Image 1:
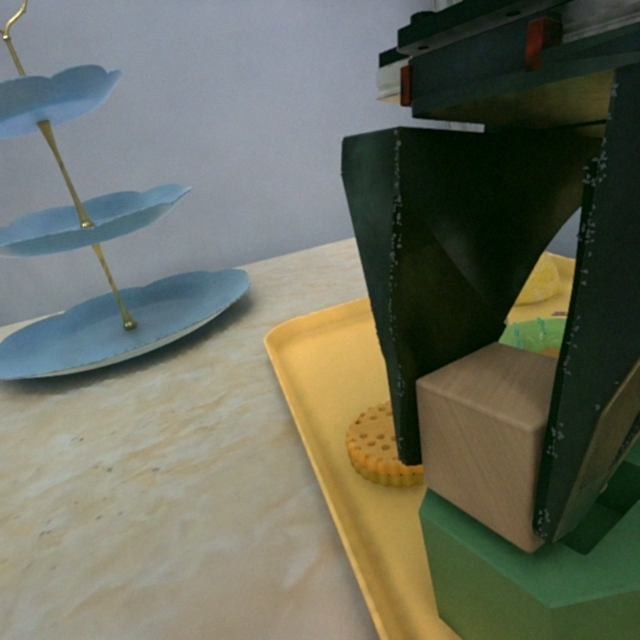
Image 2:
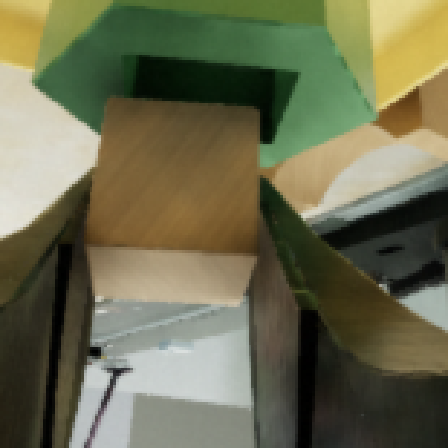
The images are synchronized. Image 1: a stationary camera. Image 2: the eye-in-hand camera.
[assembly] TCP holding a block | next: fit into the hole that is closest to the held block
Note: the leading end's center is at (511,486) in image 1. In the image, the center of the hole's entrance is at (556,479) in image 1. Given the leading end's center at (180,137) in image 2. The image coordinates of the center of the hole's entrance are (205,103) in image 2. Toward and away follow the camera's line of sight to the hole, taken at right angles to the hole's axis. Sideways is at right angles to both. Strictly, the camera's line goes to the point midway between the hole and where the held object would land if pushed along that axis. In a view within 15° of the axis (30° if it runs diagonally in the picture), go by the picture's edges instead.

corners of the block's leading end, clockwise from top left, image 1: (422,485), (497,437), (608,488), (530,557)
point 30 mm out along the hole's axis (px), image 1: (549,372)
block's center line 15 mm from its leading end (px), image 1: (510,433)
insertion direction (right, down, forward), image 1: [0.22, 0.91, 0.34]
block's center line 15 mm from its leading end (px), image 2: (175,204)
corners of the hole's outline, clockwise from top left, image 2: (122,52), (300,71), (272,144), (126,129)
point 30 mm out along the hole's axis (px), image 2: (191,255)
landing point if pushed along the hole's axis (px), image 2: (181,125)
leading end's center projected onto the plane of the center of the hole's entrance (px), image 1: (512,495)
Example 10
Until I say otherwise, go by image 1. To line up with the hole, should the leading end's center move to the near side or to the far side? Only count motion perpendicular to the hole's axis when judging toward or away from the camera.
far side
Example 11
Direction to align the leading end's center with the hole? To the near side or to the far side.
far side
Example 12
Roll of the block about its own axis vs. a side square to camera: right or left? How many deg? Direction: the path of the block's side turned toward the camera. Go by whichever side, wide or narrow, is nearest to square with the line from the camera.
left, 36 deg
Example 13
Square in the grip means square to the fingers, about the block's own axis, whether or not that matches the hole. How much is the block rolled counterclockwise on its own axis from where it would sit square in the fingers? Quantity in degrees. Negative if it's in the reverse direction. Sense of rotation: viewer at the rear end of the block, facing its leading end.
-1
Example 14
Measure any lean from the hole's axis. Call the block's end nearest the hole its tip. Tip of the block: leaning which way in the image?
Left
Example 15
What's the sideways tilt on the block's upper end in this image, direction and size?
Right, 4°
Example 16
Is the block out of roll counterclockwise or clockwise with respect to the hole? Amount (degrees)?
counterclockwise, 1 deg
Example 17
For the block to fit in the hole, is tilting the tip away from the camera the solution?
Yes
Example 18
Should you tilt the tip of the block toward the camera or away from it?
away
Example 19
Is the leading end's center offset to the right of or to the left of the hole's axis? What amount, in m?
left, 0.0101 m
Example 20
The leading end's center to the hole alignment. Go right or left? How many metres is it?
right, 0.0101 m
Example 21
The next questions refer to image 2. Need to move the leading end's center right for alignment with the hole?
yes
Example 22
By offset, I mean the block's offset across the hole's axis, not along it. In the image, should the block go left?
No
